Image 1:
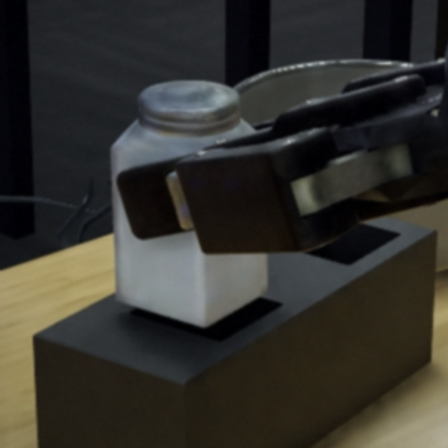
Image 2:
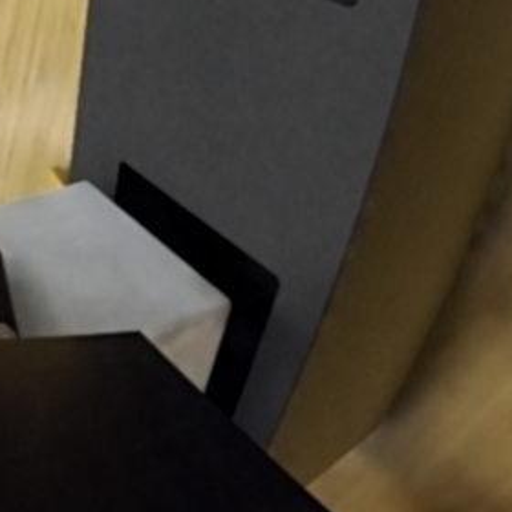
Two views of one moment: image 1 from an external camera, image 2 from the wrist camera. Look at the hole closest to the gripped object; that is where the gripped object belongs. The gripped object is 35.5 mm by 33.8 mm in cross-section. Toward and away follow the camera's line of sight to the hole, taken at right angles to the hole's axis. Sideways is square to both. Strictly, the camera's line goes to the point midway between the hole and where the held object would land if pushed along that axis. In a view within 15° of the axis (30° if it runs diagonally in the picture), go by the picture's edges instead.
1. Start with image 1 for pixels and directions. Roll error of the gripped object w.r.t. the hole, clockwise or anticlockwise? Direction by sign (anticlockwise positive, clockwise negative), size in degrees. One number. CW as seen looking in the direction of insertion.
0

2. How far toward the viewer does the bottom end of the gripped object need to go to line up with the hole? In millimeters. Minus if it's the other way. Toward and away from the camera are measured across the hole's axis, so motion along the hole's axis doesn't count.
-1.1

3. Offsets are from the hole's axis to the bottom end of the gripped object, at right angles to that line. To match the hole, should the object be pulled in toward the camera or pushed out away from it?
Pushed out
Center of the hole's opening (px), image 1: [206, 308]
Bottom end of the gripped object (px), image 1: [192, 296]
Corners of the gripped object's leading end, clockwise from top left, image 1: [114, 301], [180, 266], [269, 292], [205, 329]
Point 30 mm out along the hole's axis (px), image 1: [206, 220]
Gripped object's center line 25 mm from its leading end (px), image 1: [191, 223]
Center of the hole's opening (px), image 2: [173, 300]
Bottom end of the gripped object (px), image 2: [137, 315]
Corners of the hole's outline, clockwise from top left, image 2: [119, 158], [282, 279], [225, 437], [96, 312]
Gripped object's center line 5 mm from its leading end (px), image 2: [112, 325]
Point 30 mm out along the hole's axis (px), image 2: [12, 367]
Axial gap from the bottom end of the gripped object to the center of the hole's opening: 4.6 mm
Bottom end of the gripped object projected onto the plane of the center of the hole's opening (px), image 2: [158, 305]
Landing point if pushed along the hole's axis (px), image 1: [192, 310]
